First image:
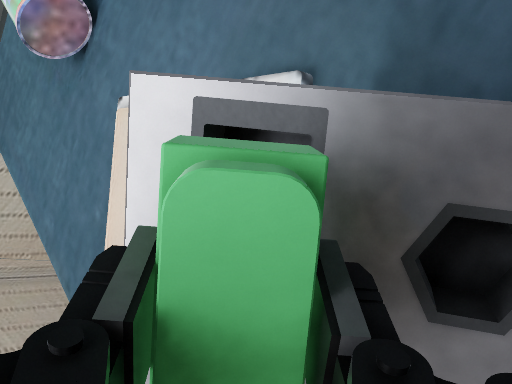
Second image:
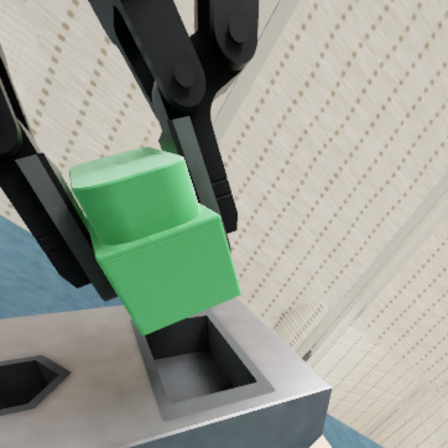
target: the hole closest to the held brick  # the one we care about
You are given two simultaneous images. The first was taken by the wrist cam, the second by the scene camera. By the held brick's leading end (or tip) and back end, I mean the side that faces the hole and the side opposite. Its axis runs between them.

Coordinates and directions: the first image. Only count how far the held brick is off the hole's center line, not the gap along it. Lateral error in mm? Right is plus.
5.2 mm
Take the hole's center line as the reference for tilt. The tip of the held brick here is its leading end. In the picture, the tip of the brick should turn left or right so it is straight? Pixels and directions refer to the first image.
right
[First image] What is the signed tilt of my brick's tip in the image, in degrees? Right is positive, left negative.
-16°
